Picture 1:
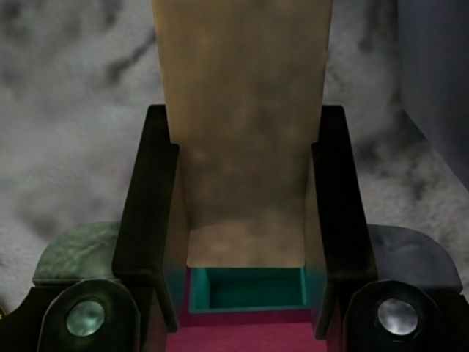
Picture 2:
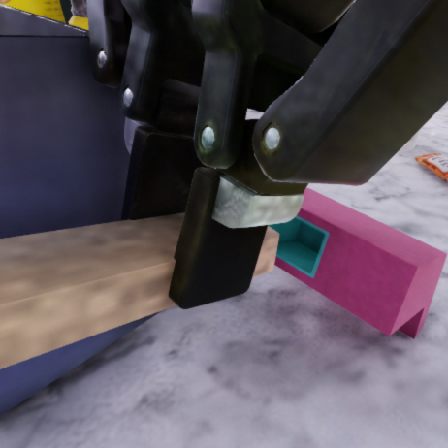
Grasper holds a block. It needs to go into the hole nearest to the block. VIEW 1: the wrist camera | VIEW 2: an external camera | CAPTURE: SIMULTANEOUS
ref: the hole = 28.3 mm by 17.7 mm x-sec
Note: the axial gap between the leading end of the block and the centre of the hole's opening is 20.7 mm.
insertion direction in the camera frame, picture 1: [0.11, 0.61, 0.78]
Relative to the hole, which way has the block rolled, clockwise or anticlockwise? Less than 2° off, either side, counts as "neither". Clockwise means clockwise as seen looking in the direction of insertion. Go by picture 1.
neither
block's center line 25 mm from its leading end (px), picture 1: (244, 156)
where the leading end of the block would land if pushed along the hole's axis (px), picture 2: (292, 233)
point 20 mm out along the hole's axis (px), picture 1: (242, 235)
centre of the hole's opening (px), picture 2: (291, 239)
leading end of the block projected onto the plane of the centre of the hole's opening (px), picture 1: (252, 283)
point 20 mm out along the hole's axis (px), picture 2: (254, 243)
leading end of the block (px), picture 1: (245, 243)
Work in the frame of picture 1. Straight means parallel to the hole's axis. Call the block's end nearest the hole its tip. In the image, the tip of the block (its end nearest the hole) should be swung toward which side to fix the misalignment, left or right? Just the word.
right
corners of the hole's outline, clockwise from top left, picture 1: (198, 248), (300, 242), (306, 304), (195, 309)
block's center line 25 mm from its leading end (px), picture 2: (182, 253)
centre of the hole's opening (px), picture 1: (249, 274)
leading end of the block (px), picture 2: (253, 236)
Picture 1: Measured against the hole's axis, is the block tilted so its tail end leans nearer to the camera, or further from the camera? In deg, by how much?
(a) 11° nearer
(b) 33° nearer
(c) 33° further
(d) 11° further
d
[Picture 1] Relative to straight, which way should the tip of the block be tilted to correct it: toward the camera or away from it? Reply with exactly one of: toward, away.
away
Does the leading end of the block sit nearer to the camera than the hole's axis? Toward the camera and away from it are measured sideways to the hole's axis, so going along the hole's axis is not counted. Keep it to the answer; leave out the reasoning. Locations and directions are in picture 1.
yes
